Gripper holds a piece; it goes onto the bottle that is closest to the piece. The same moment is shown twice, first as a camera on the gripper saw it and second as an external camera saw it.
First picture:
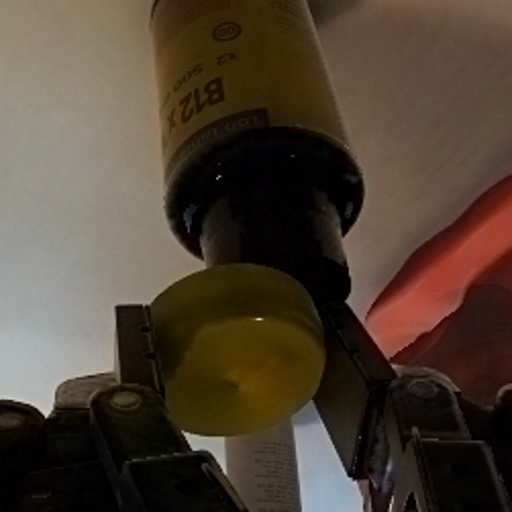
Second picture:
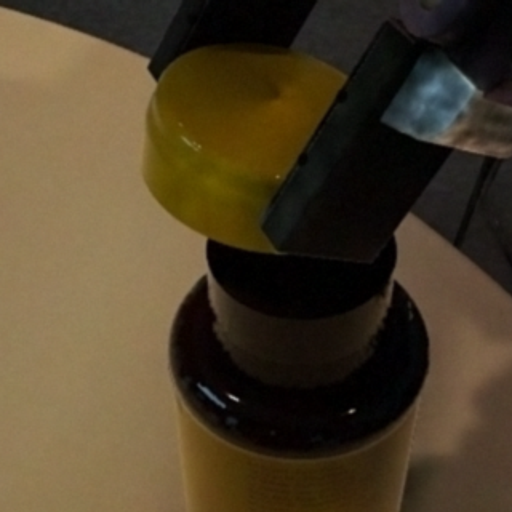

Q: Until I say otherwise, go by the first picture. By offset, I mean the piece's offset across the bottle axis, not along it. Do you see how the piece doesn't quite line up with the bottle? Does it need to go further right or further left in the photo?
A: It needs to go further right.
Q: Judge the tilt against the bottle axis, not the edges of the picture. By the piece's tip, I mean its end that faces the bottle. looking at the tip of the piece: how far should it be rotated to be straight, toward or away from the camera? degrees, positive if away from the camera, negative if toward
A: -13°
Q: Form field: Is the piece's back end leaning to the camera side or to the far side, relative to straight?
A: The back end leans 13° to the camera side.
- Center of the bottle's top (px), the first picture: x=280, y=296
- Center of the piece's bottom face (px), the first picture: x=227, y=333
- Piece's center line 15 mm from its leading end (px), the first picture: x=238, y=384
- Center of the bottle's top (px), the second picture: x=300, y=246
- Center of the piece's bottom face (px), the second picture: x=253, y=174
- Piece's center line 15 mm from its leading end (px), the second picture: x=274, y=102
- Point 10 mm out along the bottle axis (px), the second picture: x=302, y=204
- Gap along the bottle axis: 7.9 mm
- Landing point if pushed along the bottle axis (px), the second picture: x=254, y=207
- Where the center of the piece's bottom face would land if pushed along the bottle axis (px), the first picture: x=224, y=303
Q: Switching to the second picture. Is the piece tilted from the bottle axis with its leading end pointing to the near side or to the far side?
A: Near side
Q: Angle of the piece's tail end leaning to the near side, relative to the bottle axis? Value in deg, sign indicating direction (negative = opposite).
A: -4
